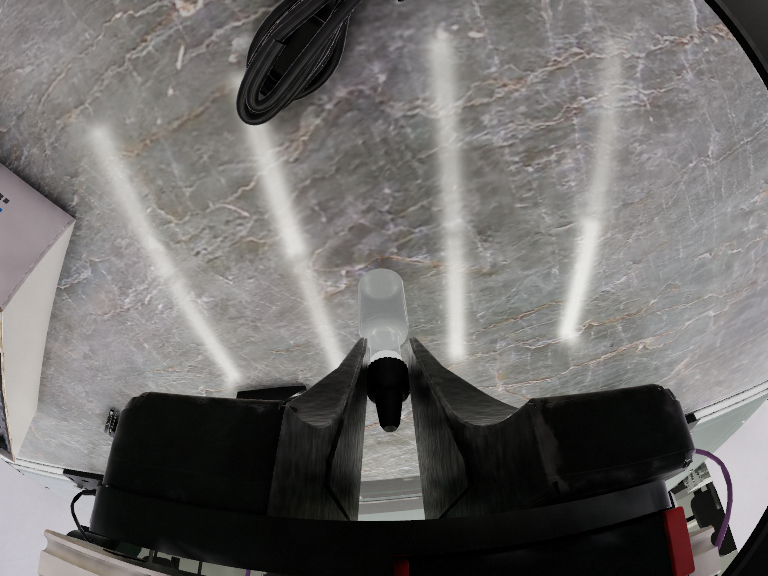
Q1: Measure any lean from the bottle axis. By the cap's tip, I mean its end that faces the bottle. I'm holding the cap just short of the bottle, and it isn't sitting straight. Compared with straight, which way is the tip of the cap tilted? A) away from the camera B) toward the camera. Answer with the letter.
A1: A
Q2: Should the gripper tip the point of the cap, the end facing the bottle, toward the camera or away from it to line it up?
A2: Toward the camera
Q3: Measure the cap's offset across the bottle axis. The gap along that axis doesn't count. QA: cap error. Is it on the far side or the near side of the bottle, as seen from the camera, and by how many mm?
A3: Far side, 1.8 mm
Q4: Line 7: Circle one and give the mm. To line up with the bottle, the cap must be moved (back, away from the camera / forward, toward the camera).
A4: Forward, toward the camera, 1.8 mm
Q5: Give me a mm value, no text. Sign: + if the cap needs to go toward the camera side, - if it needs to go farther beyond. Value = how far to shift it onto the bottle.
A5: 1.8
